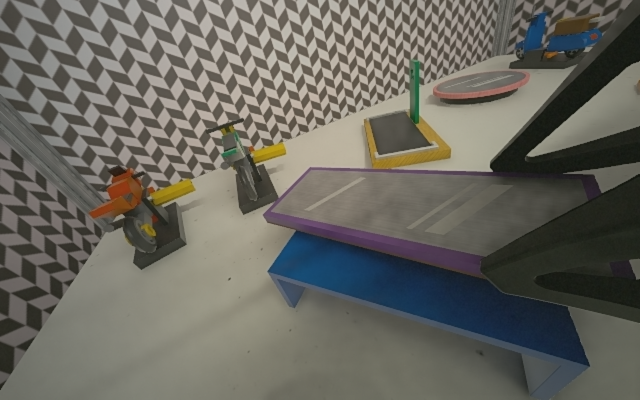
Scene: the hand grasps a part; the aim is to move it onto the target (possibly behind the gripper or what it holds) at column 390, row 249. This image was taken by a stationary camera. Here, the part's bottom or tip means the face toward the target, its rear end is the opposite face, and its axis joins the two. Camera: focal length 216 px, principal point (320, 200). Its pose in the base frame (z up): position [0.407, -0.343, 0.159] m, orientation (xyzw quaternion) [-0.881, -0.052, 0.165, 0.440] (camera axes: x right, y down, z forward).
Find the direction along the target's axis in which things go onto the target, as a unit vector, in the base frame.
[0.00, 0.00, -1.00]
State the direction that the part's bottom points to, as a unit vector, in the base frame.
[0.06, 0.03, -1.00]
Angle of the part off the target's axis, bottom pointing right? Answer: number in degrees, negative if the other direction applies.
3
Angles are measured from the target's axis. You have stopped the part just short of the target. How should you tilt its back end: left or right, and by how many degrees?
Right, 3°
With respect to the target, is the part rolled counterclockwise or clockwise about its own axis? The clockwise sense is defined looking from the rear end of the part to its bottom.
Clockwise
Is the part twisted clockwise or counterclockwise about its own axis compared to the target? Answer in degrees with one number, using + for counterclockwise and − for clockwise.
-7
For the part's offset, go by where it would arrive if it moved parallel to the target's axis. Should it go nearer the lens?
Yes
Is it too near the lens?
No
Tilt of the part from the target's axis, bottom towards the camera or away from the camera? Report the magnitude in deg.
2 deg away
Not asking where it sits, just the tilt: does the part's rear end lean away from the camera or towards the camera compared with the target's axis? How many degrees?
2 deg towards
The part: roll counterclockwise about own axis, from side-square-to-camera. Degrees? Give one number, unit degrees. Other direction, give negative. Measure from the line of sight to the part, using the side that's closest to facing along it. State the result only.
-24
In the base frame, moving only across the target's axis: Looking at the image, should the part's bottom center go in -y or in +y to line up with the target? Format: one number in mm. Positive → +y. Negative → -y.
-20.7
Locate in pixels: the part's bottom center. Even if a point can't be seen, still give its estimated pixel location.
(391, 209)
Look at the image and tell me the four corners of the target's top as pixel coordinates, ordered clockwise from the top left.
(313, 204), (536, 223), (592, 368), (266, 271)
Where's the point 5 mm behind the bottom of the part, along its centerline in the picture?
(390, 203)
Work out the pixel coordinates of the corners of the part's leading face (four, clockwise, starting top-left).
(312, 174), (587, 188), (632, 317), (267, 222)
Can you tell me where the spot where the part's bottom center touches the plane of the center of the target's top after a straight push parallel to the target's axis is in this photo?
(392, 226)
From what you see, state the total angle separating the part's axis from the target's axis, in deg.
4
